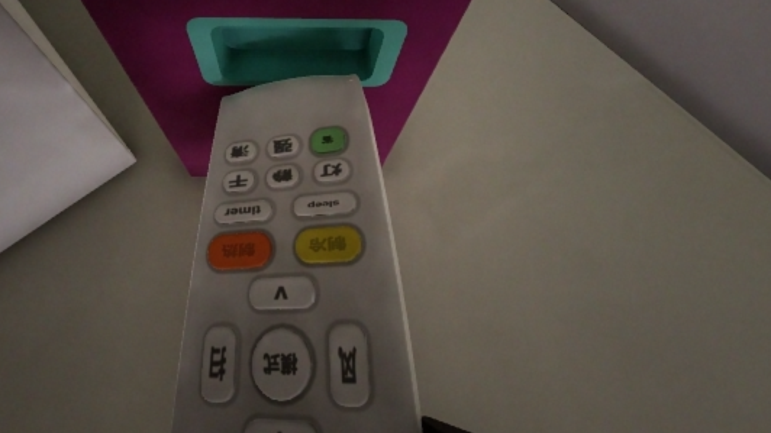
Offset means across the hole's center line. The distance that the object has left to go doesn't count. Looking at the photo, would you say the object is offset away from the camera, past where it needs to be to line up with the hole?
Yes

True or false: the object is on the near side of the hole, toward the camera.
False

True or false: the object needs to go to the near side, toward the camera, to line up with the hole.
True

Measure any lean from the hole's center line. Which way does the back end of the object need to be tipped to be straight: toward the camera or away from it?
The back end needs to be tipped toward the camera.

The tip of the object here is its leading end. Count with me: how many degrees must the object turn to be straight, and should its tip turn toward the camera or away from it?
2 degrees, away from the camera.

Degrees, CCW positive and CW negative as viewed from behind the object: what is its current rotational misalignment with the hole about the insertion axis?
18°
